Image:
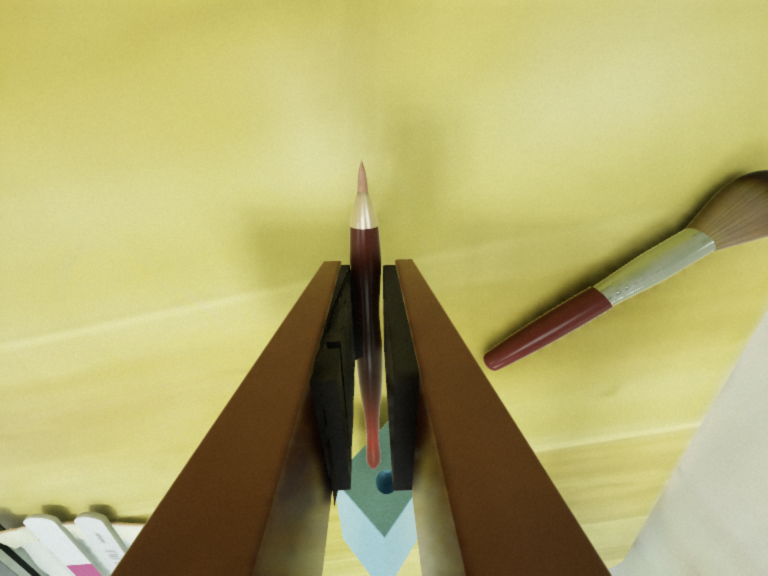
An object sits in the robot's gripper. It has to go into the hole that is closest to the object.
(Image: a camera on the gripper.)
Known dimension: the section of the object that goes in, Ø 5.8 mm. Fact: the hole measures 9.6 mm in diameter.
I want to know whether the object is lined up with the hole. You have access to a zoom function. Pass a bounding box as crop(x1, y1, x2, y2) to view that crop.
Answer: crop(290, 390, 450, 550)
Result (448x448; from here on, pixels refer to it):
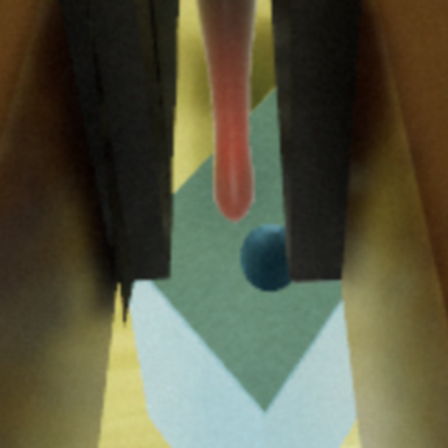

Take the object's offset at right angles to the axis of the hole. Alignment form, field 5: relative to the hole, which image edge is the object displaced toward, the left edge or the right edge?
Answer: Left edge

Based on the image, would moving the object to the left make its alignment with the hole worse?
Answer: Yes

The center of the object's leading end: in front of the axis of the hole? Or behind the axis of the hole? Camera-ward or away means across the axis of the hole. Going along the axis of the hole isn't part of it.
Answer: In front

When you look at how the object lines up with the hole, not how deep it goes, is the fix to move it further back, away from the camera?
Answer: Yes
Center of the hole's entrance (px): (270, 256)
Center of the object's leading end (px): (235, 219)
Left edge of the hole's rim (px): (239, 257)
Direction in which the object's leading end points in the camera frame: [0.01, 0.88, 0.48]
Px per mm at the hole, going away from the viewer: 7.0
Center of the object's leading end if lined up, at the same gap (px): (270, 187)
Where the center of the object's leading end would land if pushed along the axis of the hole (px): (237, 288)
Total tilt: 0.8 degrees
